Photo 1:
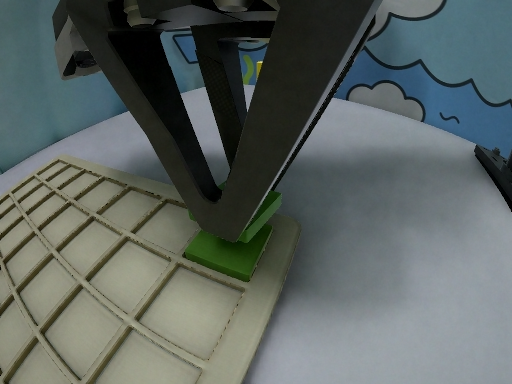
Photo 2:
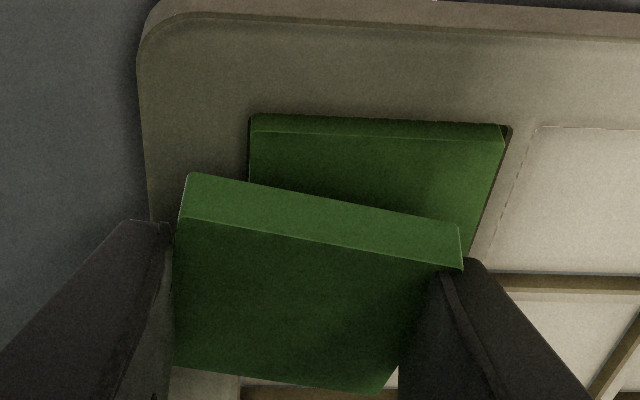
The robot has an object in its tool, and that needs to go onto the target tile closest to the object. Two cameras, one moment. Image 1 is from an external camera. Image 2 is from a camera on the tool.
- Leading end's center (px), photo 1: (236, 212)
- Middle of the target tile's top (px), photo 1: (230, 238)
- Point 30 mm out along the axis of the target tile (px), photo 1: (225, 165)
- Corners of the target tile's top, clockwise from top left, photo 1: (216, 209), (273, 225), (249, 275), (183, 250)
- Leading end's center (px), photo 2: (296, 276)
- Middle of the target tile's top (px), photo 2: (363, 226)
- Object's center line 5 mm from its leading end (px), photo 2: (293, 318)
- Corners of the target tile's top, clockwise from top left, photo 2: (249, 129), (509, 142), (451, 301), (243, 295)
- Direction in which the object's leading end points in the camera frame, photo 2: [0.03, -0.74, 0.67]
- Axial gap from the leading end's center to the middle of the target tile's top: 7 mm
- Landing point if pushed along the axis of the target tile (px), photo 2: (295, 228)
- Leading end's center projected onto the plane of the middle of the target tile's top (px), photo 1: (237, 225)
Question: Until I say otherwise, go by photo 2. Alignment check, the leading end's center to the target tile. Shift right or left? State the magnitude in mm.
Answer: Right, 7 mm
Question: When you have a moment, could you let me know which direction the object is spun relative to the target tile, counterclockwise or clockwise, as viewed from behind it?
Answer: Clockwise
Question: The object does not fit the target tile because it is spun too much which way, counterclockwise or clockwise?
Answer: clockwise
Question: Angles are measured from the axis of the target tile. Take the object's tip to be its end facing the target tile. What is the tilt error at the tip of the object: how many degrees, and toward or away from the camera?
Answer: 3.1° toward the camera
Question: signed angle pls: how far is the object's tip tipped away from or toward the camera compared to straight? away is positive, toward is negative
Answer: -3.1°
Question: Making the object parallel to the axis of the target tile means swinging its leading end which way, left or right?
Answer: Left
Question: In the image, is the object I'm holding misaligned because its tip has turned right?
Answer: Yes
